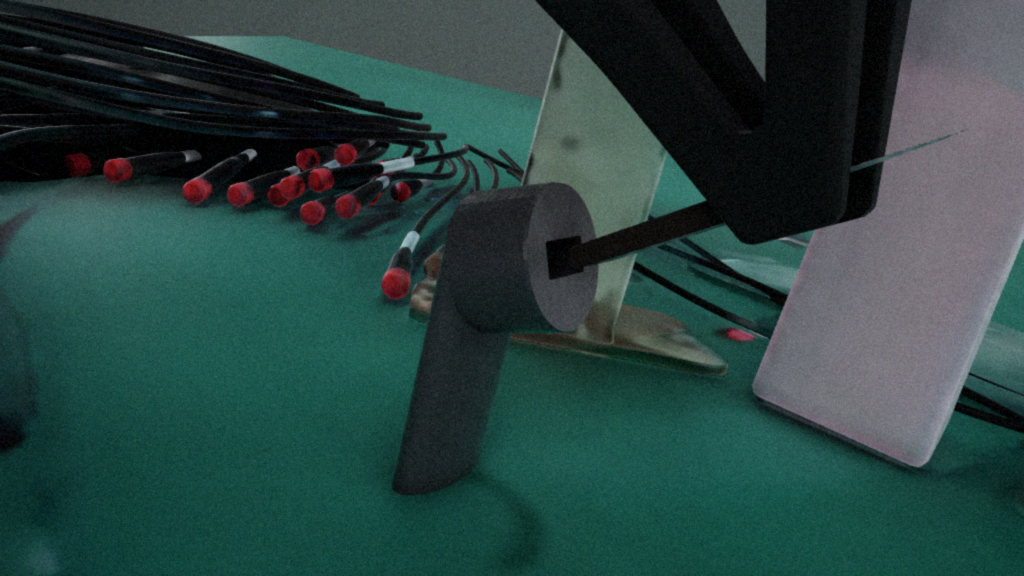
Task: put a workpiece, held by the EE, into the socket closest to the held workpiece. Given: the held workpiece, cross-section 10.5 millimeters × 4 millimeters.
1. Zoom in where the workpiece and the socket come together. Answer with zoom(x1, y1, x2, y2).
zoom(490, 40, 840, 390)
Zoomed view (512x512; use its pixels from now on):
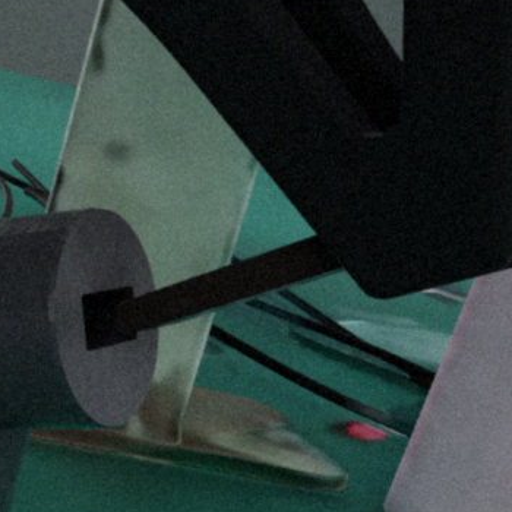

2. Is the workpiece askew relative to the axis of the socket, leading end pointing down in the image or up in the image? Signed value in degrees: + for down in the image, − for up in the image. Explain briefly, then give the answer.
Leading end at (140, 316)
20 mm back along its center line: (278, 270)
If it were straight, that would be at (300, 305)
The difference has a component of 36.1 px up in the image
At about 9.07 px/mm, that's 36.1 / 9.07 = 4.0 mm
Its rear end leans asin(4.0 / 20) = 12° that way, so its leading end points down in the image
Final answer: +12

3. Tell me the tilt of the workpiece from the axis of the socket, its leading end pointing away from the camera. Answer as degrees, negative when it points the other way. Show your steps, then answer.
If it were straight, the workpiece would be seen about 63° from end-on
It's seen about 52° from end-on
Its rear end leans 63 - 52 = 11° toward the camera, so its leading end points away from the camera
Final answer: +11

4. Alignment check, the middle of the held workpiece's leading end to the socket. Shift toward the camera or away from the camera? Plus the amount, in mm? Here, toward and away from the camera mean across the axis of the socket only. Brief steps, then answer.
Leading end at (140, 316), socket at (110, 317)
Gap along the axis ≈ 3.8 mm
Pushed straight in, it lands at (112, 317)
Its miss has a component of 1.9 px away from the camera
Scale that way ≈ 3.89 px/mm
Offset = 1.9 / 3.89 = 0.5 mm
Final answer: toward, 0.5 mm

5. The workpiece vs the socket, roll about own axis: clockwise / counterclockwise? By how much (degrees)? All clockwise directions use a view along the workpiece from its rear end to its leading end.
0 degrees
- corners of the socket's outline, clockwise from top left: (81, 294), (132, 285), (137, 338), (86, 352)
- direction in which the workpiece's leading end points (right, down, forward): [-0.69, 0.22, 0.68]
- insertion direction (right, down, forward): [-0.85, 0.04, 0.53]
